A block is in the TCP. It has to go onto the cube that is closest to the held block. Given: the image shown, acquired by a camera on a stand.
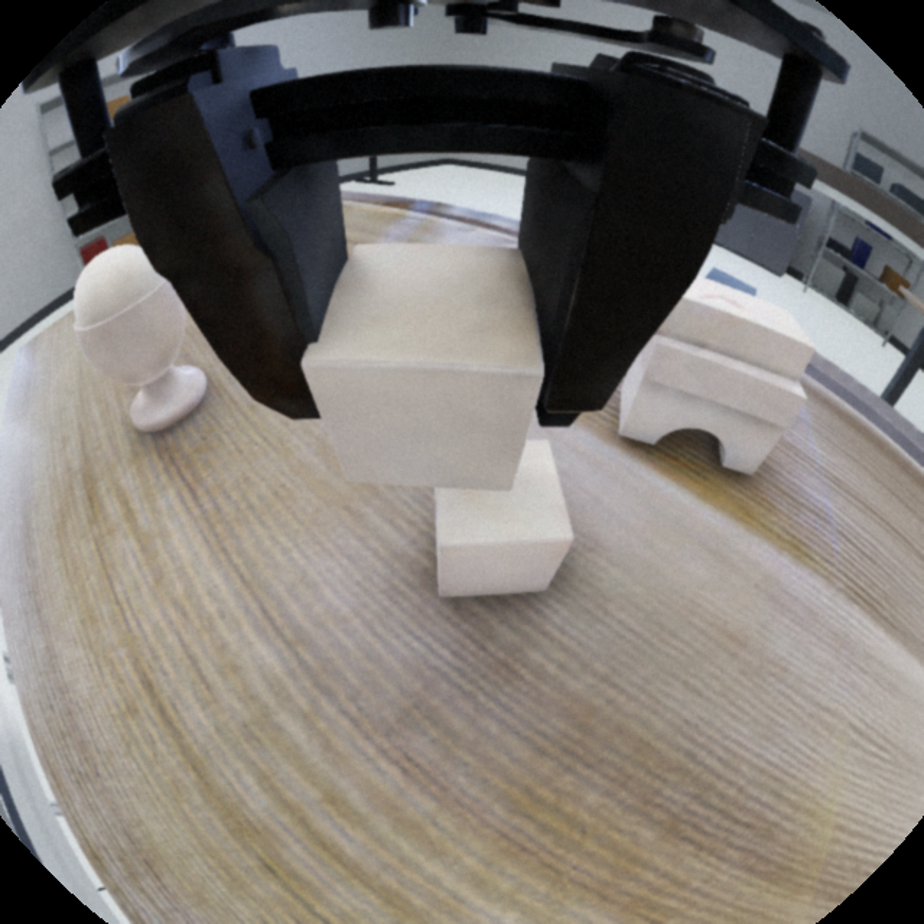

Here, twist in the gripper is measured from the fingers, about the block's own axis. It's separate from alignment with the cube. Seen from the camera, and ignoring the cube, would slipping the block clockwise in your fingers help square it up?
No

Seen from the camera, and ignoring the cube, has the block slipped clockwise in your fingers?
Yes

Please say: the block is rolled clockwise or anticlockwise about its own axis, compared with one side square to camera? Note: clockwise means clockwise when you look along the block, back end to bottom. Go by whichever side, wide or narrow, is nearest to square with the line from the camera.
clockwise

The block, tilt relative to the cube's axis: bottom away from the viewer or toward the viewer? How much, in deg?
9 degrees away

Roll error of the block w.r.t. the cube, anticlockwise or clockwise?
clockwise

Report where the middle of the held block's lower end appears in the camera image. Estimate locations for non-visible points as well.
[435, 421]

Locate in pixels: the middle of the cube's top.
[500, 486]

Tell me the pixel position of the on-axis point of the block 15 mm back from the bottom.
[433, 366]

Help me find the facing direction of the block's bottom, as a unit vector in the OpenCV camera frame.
[-0.03, 0.52, 0.86]

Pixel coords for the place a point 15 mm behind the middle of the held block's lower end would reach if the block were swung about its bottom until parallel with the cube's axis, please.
[434, 357]

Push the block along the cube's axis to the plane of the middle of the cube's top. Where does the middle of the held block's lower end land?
[436, 484]

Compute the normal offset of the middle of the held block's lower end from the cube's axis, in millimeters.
14.5
